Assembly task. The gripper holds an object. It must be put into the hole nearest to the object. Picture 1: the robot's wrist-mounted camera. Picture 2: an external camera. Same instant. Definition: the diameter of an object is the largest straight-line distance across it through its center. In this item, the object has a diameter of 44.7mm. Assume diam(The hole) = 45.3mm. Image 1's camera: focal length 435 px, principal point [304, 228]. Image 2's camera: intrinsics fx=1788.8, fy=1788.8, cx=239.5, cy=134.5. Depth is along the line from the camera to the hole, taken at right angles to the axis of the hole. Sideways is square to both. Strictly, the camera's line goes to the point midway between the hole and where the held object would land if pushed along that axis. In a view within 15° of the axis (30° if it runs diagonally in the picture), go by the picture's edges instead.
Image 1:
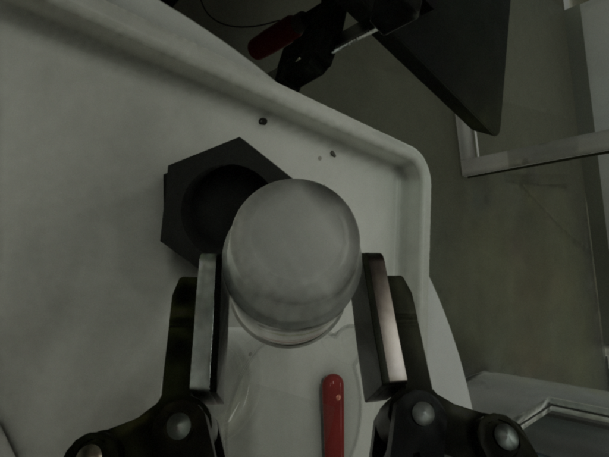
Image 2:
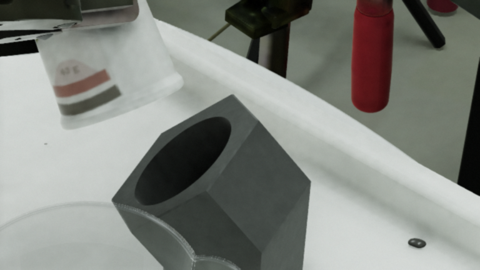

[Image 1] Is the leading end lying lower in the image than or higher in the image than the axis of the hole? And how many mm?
lower, 24 mm

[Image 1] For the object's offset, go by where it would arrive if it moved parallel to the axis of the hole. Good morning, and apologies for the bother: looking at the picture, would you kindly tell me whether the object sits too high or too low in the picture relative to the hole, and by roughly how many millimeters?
Too low, by 24 mm

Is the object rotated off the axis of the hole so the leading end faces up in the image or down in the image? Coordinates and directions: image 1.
down

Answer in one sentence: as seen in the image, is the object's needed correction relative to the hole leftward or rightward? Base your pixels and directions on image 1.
Its needed correction is leftward.

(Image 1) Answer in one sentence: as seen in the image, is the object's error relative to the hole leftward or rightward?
Its error is rightward.
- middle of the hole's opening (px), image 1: [229, 213]
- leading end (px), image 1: [288, 287]
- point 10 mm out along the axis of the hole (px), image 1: [227, 215]
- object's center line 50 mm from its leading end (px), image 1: [293, 255]
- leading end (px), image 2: [123, 108]
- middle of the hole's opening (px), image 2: [182, 160]
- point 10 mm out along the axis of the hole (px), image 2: [165, 141]
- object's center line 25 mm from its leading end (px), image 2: [97, 39]
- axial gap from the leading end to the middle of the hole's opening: 44 mm
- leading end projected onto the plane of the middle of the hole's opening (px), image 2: [202, 195]
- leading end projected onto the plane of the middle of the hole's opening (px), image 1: [287, 262]
